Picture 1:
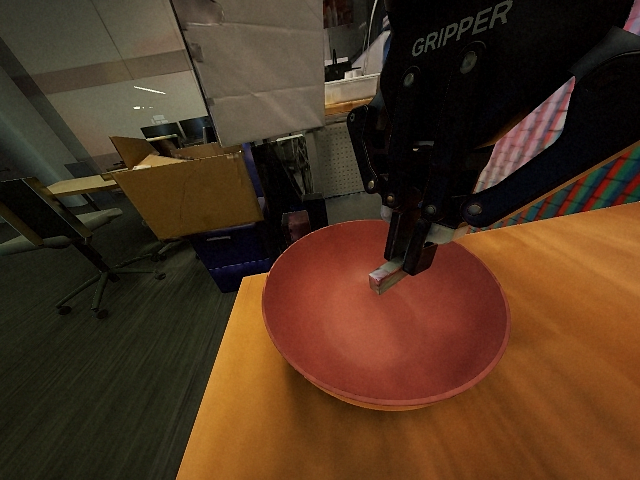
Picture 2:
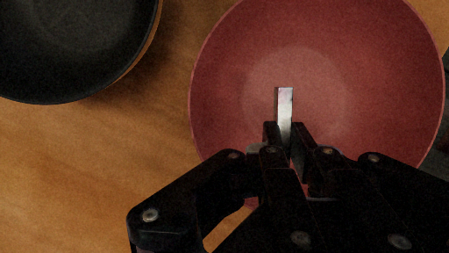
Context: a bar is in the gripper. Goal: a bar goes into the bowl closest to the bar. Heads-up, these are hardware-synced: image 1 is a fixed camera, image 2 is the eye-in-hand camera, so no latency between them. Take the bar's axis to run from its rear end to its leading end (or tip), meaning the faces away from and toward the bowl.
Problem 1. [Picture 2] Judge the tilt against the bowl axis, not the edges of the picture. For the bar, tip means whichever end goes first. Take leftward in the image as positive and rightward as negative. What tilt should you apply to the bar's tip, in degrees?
-2.2°
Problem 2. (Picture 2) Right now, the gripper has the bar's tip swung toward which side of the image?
Left
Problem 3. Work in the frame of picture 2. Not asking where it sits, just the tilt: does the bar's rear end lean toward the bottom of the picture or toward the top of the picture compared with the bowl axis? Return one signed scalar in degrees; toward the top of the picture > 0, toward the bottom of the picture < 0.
3.3
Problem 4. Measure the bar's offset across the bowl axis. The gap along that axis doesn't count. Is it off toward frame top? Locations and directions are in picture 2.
No
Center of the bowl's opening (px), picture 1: [366, 269]
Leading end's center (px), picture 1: [403, 270]
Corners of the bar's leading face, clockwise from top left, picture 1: [369, 288], [423, 249], [435, 255], [379, 296]
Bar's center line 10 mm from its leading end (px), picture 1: [404, 260]
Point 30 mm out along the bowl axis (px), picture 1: [366, 238]
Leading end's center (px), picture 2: [279, 130]
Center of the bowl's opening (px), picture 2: [313, 108]
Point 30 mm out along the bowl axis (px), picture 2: [329, 115]
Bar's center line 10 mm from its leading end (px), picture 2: [283, 133]
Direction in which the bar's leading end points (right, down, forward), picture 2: [0.00, -0.14, 0.99]
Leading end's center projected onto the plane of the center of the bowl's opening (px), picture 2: [278, 128]
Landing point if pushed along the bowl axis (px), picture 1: [402, 277]
